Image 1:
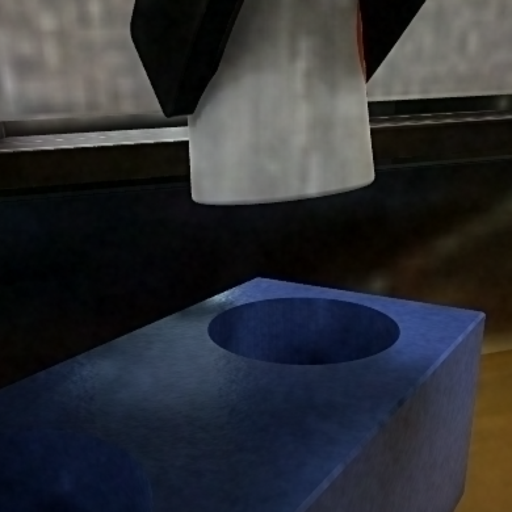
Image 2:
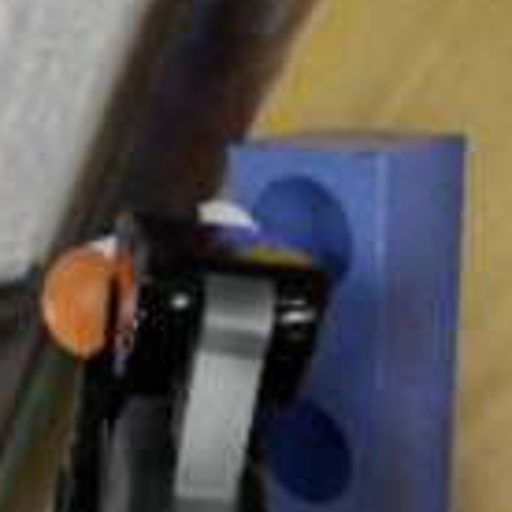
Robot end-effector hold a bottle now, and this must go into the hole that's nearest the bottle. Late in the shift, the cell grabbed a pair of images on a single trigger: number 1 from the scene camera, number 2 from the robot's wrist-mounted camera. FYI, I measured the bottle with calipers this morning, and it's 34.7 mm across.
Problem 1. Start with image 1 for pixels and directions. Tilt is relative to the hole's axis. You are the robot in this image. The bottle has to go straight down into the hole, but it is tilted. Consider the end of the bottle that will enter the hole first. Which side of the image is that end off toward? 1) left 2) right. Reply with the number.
2
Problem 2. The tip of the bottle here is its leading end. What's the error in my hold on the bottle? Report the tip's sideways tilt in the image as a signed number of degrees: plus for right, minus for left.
4°
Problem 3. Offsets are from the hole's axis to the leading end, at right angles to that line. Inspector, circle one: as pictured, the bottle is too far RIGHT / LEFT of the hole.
Left
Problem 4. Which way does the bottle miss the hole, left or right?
left
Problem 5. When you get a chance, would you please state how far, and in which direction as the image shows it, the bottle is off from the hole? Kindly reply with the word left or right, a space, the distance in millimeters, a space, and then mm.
left 4.0 mm
